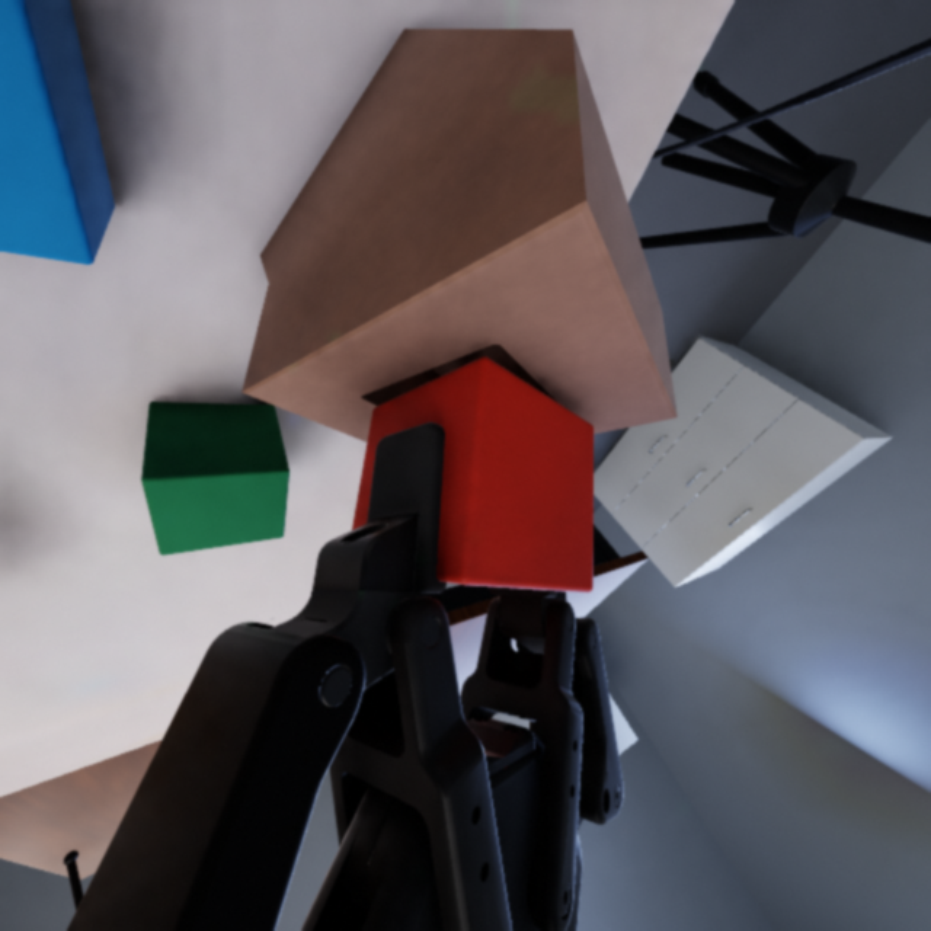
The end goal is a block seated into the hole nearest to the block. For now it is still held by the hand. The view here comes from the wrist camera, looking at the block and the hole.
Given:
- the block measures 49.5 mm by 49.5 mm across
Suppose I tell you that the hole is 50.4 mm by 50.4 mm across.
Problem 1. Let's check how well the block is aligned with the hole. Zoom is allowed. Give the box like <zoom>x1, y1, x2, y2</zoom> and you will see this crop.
<zoom>310, 190, 790, 670</zoom>
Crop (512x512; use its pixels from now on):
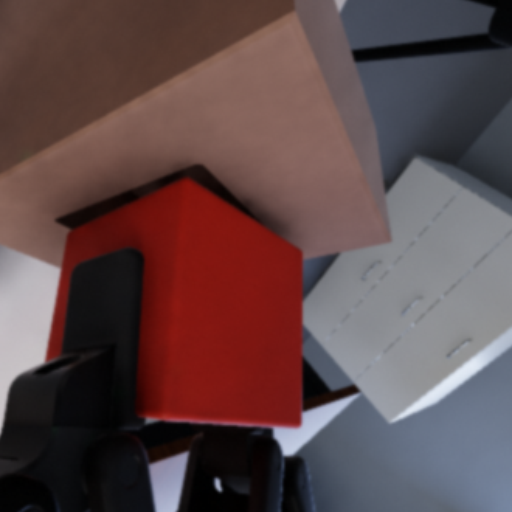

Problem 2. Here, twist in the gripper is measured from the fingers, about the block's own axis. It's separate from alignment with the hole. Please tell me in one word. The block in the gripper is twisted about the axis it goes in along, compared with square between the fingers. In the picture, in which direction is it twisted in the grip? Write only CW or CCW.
CCW

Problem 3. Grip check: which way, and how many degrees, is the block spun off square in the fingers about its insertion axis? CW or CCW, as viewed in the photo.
CCW 8°

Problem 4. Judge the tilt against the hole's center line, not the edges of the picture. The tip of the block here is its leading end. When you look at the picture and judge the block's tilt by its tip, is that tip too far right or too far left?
The tip is too far right.

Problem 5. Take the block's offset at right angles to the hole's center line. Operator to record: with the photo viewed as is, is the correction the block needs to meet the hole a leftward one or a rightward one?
Leftward

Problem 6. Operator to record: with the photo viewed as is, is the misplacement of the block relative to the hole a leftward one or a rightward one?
Rightward

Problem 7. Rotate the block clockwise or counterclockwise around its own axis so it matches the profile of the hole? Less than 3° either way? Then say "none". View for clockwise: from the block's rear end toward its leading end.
clockwise

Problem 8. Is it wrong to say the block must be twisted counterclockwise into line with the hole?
Yes

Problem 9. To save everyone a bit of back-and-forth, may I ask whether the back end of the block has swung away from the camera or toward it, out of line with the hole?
Away
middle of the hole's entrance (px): (172, 233)
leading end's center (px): (183, 239)
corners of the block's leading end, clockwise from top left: (66, 230), (187, 172), (304, 249), (181, 276)
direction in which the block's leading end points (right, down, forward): [0.10, -0.96, 0.27]
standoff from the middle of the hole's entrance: 4 mm
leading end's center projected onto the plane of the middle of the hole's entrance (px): (184, 227)
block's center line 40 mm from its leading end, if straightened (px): (179, 378)
